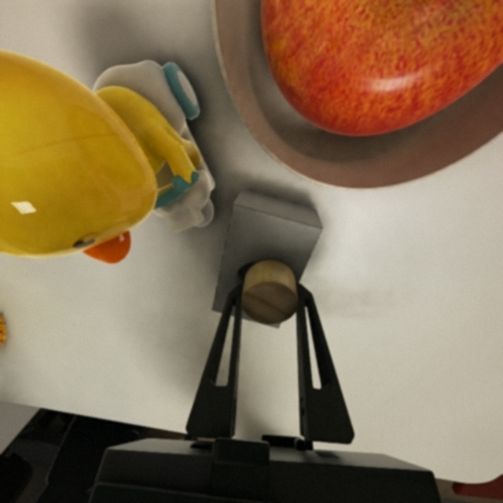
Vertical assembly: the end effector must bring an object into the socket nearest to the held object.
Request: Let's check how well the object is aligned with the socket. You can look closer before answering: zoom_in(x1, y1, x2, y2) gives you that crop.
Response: zoom_in(220, 210, 340, 330)
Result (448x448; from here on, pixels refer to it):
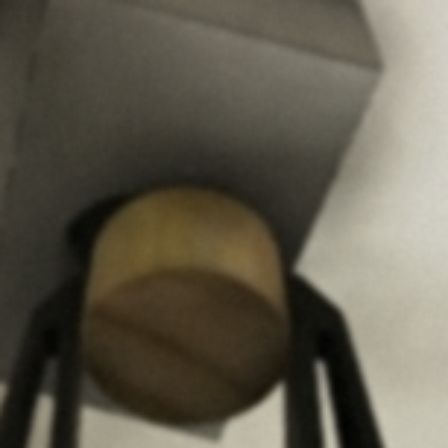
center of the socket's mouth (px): (147,273)
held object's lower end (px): (185,264)
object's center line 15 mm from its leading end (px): (185,323)
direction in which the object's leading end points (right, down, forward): [0.07, -0.50, 0.87]
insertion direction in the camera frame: [0.13, -0.49, 0.86]
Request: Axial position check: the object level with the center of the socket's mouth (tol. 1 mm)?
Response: no
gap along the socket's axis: 4.9 mm
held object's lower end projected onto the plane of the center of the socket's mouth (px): (186,248)
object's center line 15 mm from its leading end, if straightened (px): (179,322)
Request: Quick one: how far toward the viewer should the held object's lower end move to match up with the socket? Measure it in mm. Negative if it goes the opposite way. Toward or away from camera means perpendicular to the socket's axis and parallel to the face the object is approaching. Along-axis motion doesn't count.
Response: -6.8
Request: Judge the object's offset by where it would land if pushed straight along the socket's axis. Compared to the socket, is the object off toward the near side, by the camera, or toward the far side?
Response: Toward the near side, 6.8 mm.
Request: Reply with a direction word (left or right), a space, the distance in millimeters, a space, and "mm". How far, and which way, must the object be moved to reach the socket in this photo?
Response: left 6.4 mm
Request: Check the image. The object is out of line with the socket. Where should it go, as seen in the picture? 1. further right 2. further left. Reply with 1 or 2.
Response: 2
